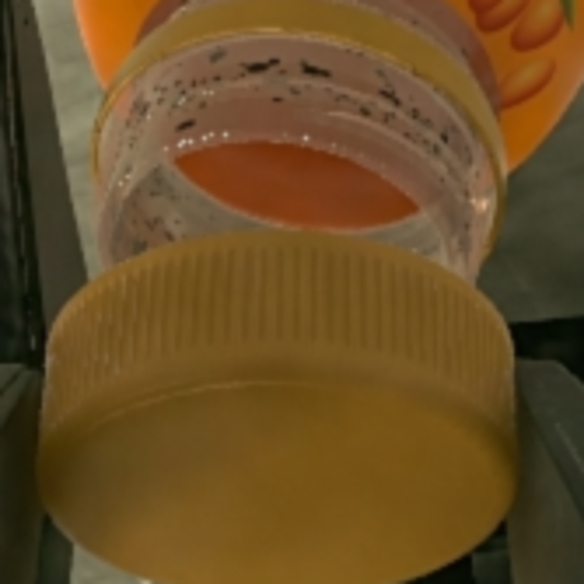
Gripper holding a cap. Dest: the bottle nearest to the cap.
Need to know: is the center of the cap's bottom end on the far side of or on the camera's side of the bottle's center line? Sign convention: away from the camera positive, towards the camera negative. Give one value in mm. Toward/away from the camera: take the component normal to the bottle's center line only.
+0.2
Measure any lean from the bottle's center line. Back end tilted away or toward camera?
away
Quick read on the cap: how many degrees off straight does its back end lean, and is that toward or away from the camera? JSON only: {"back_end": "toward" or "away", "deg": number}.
{"back_end": "away", "deg": 6}
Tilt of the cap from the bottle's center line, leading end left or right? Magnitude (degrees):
left, 8 degrees
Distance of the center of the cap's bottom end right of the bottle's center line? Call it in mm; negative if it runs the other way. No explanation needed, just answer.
+1.9
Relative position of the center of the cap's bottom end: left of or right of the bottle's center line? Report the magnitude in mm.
right, 1.9 mm
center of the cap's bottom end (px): (281, 367)
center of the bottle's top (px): (279, 268)
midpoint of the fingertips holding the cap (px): (282, 354)
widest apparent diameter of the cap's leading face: 465 px
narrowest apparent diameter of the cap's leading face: 253 px
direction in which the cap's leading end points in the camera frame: [-0.03, -0.75, 0.66]
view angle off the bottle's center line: 48 degrees
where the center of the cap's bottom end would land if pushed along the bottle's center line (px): (299, 273)
